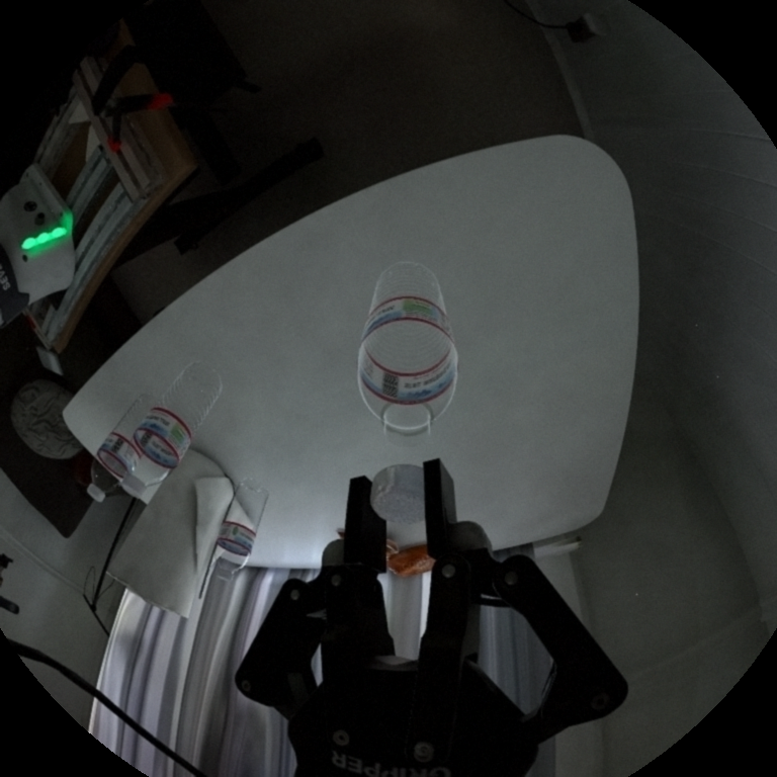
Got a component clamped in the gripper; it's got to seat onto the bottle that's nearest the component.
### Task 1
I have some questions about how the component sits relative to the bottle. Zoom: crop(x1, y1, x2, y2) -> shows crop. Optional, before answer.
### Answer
crop(320, 400, 470, 550)
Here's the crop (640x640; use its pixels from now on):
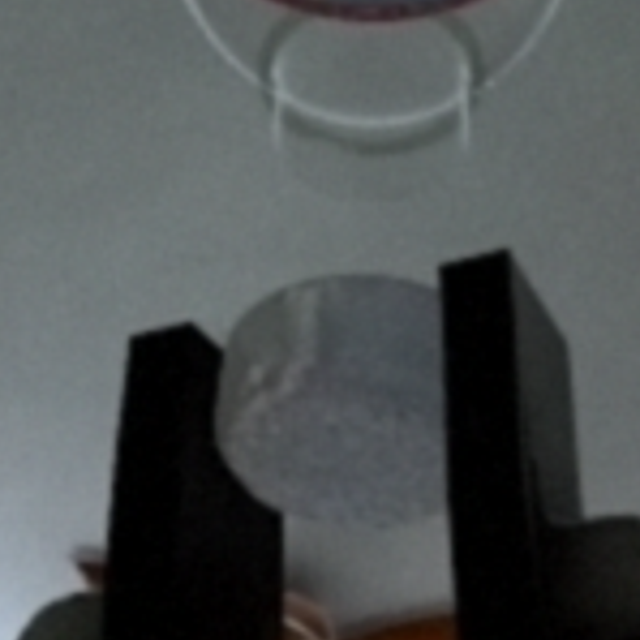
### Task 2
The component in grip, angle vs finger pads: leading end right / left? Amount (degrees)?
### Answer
0°
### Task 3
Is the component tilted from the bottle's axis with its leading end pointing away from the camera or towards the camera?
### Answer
away
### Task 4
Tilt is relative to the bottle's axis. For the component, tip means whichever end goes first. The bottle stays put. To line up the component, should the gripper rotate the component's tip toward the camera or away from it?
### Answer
Rotate the tip 6° toward the camera.
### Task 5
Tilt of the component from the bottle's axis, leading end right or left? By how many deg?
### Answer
right, 2°
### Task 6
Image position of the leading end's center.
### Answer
(364, 366)
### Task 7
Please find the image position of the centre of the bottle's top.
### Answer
(370, 140)
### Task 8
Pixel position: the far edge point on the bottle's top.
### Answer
(369, 204)
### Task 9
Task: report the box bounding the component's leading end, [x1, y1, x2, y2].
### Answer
[225, 270, 504, 447]
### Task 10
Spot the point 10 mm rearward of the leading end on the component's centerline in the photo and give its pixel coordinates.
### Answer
(358, 444)
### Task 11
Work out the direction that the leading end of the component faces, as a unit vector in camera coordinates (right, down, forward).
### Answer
[0.09, -0.54, 0.84]
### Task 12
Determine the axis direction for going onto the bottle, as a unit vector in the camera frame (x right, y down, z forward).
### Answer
[0.05, -0.62, 0.78]
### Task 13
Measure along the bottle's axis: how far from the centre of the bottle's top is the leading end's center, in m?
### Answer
0.030 m
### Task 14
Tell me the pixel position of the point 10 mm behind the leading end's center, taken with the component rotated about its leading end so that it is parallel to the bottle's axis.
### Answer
(362, 450)
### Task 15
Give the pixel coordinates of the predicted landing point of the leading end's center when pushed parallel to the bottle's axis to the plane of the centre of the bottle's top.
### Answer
(368, 154)
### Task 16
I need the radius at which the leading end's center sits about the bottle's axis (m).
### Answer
0.002 m
